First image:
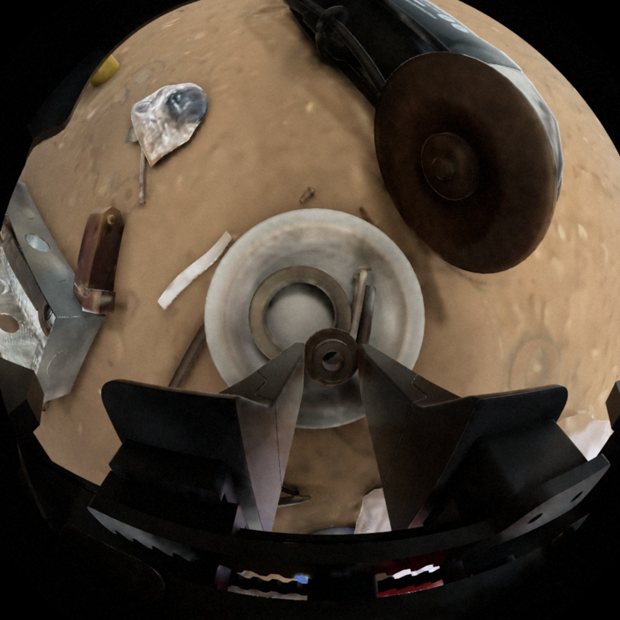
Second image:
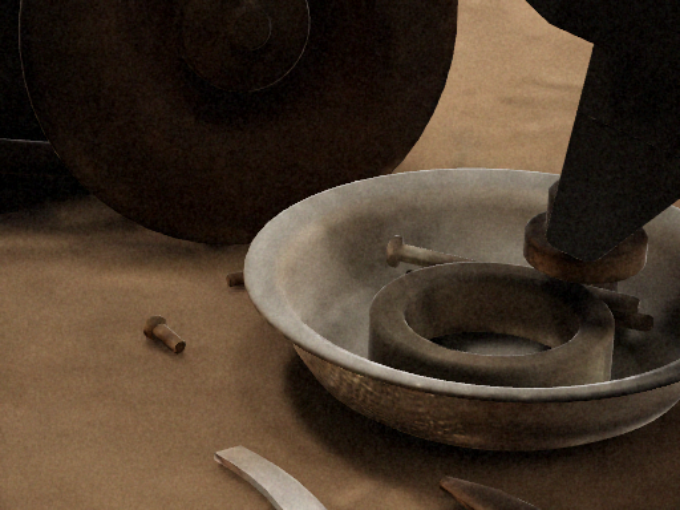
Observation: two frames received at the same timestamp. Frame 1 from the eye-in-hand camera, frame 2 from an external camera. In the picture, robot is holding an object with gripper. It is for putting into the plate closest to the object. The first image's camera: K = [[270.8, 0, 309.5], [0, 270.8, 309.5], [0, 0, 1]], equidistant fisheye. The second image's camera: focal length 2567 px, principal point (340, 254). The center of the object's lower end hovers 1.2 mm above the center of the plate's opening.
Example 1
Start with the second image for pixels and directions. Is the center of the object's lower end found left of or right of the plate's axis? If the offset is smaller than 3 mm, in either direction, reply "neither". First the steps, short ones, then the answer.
Leading end at (584, 258), plate at (503, 270)
Gap along the axis ≈ 1.2 mm
Pushed straight in, it lands at (583, 263)
Its miss has a component of 79.7 px right
Scale that way ≈ 4.95 px/mm
Offset = 79.7 / 4.95 = 16.1 mm
So: Right
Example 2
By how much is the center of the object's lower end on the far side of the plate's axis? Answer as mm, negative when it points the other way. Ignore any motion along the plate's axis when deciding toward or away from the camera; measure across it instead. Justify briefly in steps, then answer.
Leading end at (584, 258), plate at (503, 270)
Gap along the axis ≈ 1.2 mm
Pushed straight in, it lands at (583, 263)
Its miss has a component of 12.8 px farther from the camera
Scale that way ≈ 2.12 px/mm
Offset = 12.8 / 2.12 = 6.0 mm
So: +6.0
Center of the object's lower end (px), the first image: (330, 355)
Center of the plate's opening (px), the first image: (314, 320)
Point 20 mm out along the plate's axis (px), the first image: (315, 322)
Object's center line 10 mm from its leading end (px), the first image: (332, 359)
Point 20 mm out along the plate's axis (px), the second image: (509, 179)
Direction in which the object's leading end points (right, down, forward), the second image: [-0.04, 0.90, 0.43]
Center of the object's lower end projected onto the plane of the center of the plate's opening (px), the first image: (330, 355)
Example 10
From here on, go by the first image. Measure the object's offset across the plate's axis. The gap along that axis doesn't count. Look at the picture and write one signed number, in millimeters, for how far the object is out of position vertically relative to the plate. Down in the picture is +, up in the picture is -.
+15.7 mm
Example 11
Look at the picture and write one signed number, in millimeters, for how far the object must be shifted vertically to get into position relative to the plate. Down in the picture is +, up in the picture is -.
-15.7 mm
